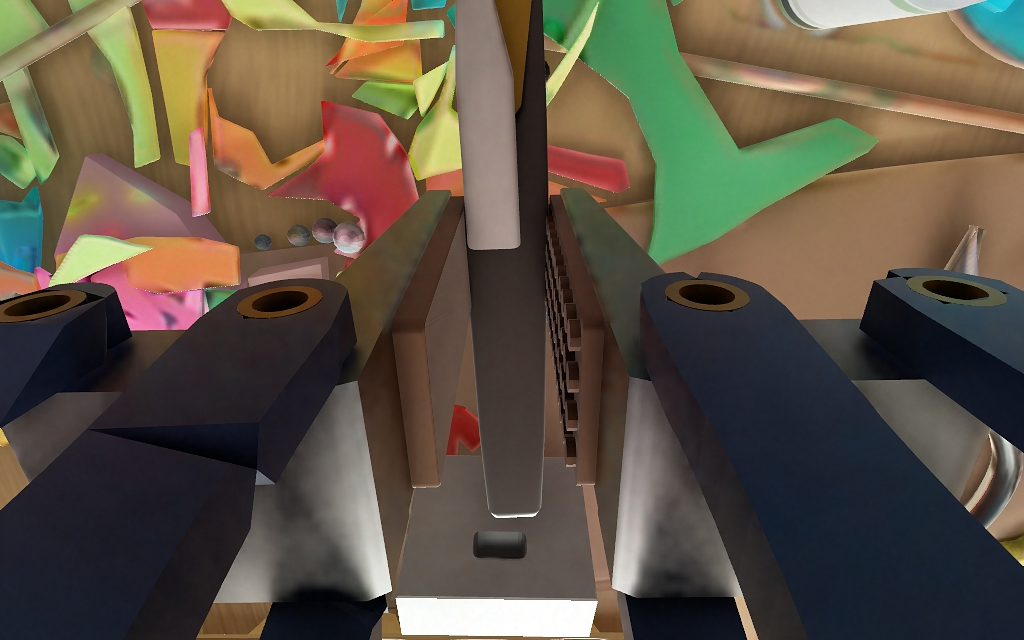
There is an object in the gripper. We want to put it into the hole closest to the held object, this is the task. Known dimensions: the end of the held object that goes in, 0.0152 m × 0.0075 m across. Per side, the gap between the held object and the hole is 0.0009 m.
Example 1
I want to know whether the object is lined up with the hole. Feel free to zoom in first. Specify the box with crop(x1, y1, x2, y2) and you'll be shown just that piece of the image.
crop(340, 310, 640, 610)
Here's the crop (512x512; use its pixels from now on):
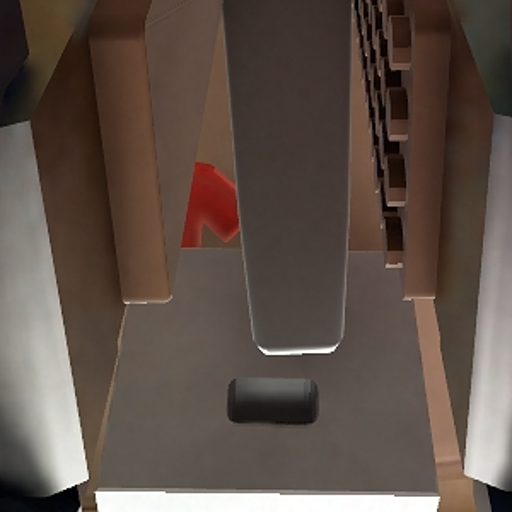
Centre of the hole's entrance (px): [272, 400]
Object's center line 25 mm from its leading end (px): [295, 250]
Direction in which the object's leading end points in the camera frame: [0.02, 0.75, 0.66]
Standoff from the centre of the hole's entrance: 24.7 mm
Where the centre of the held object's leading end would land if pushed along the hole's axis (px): [293, 420]
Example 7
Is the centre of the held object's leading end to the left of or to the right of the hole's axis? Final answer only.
Right
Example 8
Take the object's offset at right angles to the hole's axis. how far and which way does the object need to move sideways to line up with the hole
3.9 mm left
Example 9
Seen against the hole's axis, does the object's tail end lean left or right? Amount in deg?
3 degrees left
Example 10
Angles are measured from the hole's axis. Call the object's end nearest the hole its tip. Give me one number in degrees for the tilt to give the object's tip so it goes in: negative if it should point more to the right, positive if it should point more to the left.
+3°
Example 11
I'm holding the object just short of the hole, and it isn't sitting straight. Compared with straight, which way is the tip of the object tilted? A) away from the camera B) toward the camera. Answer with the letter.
A
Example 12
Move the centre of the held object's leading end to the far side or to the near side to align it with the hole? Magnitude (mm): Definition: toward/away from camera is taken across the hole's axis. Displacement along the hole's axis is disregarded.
3.7 mm to the far side
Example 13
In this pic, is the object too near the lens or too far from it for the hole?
Too near
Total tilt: 7 degrees
